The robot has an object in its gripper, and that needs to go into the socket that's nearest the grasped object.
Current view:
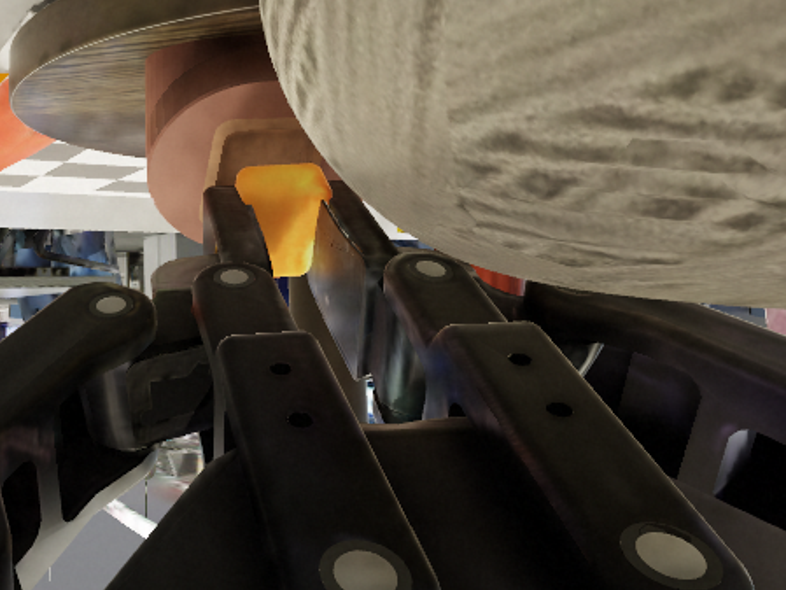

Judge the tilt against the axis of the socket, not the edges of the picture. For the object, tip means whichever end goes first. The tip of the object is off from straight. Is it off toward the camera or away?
away

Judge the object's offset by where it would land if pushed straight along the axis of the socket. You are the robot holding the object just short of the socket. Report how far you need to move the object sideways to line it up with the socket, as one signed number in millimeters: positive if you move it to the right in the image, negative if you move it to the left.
-0.6 mm

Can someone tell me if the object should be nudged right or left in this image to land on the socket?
It should be nudged left.

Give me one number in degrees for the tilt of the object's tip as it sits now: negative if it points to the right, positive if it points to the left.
+3.0°
